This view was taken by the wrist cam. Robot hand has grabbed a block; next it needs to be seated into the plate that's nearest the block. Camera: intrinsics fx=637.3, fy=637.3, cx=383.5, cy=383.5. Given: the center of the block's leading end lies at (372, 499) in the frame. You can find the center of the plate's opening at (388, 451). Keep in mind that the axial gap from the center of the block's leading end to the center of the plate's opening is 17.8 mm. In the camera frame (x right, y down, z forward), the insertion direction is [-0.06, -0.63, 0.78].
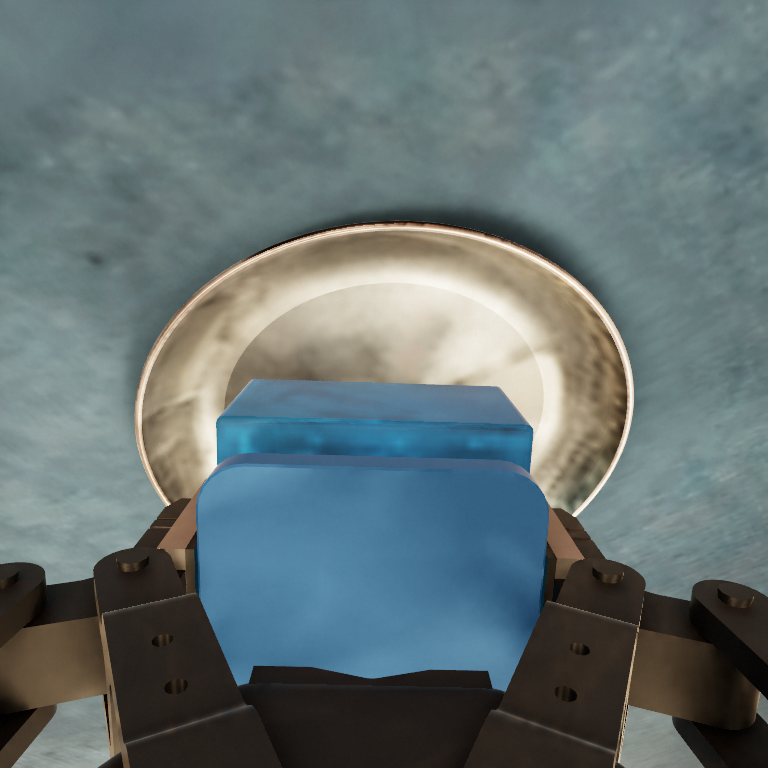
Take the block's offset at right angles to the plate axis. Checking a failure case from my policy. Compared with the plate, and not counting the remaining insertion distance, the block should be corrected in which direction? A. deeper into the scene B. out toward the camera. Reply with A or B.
A
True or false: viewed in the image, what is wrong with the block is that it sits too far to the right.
False
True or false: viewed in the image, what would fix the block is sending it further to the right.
True
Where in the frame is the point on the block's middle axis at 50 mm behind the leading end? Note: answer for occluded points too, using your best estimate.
(370, 609)
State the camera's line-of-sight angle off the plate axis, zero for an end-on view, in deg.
45.0 degrees
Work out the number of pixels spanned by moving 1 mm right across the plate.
3.5
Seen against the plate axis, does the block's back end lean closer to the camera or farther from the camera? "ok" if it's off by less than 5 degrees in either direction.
closer
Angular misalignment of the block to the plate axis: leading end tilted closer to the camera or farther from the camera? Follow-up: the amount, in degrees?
farther, 25.8 degrees
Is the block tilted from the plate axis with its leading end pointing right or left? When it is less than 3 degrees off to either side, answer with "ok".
ok
